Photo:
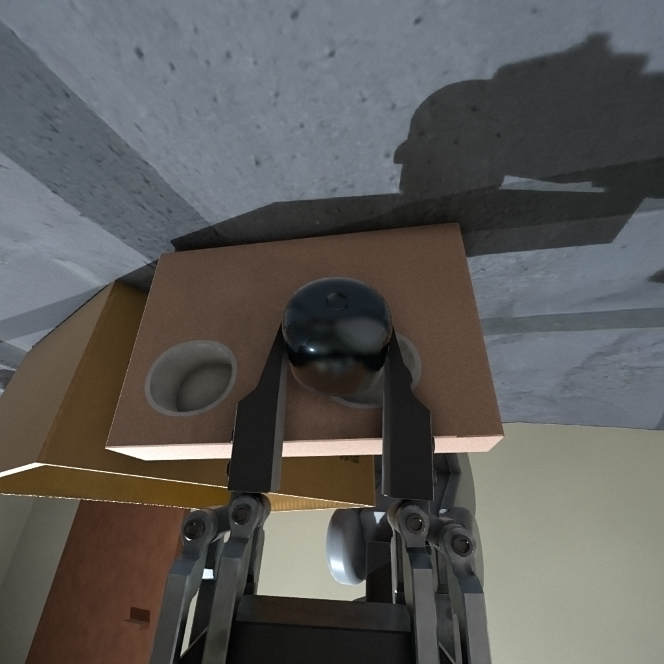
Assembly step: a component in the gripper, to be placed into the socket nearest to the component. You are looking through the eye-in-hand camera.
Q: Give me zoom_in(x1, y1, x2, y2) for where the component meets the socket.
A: zoom_in(220, 190, 490, 460)
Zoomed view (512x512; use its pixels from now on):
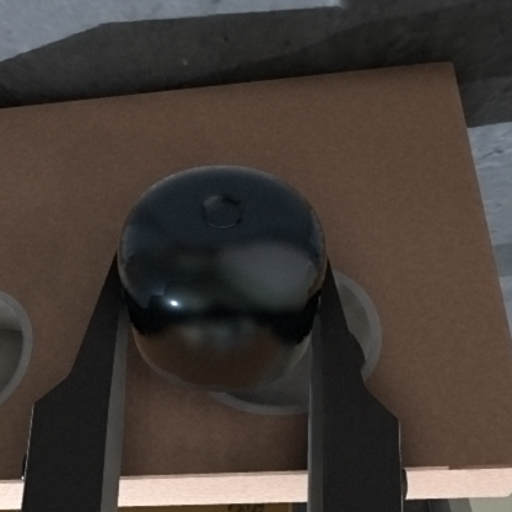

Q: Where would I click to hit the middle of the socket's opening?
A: (281, 334)

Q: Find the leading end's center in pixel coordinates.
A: (222, 321)

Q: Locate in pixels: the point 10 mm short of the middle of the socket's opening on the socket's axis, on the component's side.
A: (278, 315)

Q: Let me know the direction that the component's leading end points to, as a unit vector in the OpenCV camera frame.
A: [0.01, 0.49, 0.87]

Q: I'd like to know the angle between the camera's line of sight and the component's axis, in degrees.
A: 25 degrees

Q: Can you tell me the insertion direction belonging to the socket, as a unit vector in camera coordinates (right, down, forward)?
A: [0.15, 0.47, 0.87]

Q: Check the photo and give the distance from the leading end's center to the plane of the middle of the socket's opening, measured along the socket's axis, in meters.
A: 0.008 m

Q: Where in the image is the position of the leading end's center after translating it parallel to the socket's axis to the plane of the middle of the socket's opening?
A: (227, 336)

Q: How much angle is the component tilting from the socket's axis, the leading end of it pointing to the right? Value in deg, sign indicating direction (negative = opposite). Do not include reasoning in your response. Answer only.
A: -8

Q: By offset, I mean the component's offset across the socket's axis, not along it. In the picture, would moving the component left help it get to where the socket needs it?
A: No

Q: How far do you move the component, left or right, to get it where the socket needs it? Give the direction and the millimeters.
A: 12 mm right

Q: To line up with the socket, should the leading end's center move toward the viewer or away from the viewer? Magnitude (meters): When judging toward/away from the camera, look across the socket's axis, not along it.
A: Toward, 0.003 m

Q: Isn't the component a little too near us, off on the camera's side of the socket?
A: No
